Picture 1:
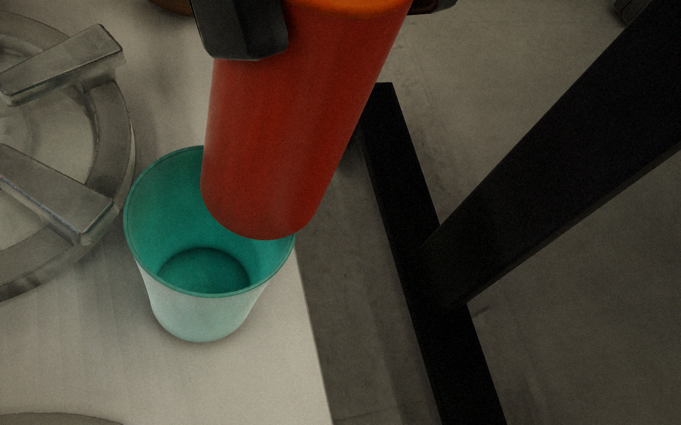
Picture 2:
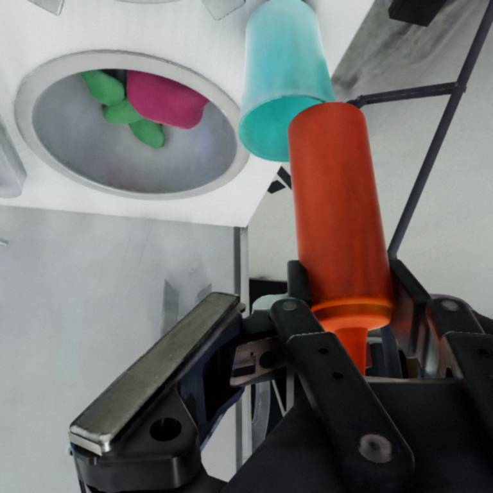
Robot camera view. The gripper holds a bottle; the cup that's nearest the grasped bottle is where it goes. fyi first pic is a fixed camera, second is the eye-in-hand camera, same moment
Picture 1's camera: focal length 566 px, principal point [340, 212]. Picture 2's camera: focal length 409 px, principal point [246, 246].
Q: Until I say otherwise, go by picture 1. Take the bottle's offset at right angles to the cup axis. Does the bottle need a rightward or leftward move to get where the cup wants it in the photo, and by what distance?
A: Leftward, 11.6 mm

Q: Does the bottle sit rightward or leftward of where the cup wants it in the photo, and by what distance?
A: Rightward, 11.6 mm

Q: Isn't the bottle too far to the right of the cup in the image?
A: Yes

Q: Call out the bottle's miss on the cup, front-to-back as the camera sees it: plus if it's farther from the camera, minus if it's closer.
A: +12.2 mm

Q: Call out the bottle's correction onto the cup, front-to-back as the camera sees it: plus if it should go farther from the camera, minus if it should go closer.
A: -12.2 mm

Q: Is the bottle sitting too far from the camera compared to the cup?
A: Yes
